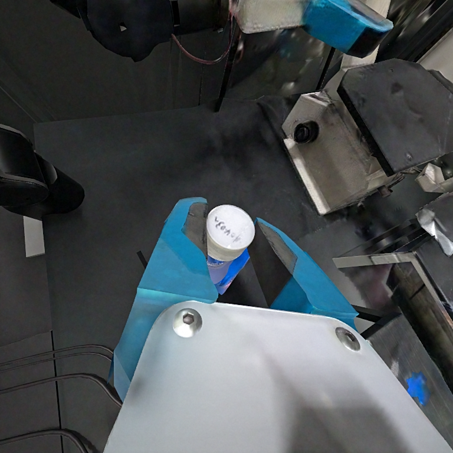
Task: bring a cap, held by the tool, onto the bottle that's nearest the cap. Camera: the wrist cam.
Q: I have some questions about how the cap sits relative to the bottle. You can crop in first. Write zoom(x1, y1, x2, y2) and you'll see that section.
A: zoom(170, 180, 270, 280)
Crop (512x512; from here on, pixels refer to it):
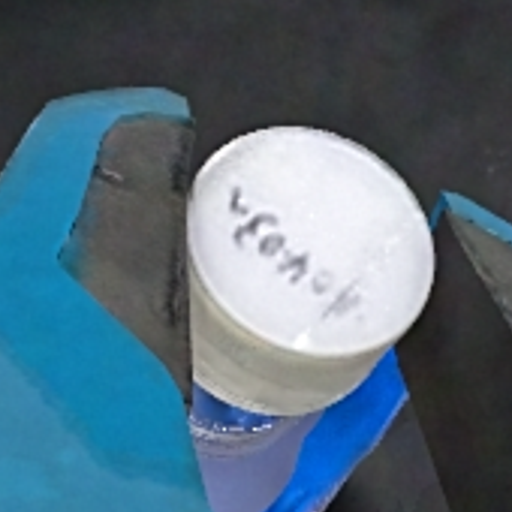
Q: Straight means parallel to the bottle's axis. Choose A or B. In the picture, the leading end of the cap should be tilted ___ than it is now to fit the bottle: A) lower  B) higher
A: B
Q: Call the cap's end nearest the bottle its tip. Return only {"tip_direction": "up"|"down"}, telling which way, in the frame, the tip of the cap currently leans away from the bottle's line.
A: {"tip_direction": "down"}
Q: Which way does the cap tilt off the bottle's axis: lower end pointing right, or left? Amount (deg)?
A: left, 7°
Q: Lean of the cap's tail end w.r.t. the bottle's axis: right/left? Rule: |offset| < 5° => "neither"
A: right
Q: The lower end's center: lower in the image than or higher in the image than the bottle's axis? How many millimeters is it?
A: higher, 5.8 mm
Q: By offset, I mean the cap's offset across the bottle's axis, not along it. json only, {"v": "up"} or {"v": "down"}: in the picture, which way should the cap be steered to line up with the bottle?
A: {"v": "down"}
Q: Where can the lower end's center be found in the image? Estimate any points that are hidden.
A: (273, 298)
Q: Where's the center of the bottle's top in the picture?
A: (237, 344)
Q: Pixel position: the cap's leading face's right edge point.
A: (384, 308)
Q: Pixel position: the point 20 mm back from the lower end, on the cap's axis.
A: (307, 244)
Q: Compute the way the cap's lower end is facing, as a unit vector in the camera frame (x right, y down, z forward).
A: [-0.28, 0.47, 0.84]
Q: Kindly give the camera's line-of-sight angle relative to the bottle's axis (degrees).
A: 9°
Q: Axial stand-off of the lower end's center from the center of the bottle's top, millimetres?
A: Can't tell exactly from nearly end-on: about 12 to 29 mm. A look from the side would help.
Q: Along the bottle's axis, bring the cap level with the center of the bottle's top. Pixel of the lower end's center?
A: (261, 314)
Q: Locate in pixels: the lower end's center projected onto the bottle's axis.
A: (246, 332)
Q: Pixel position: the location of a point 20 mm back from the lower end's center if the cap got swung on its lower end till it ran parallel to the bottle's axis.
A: (291, 274)
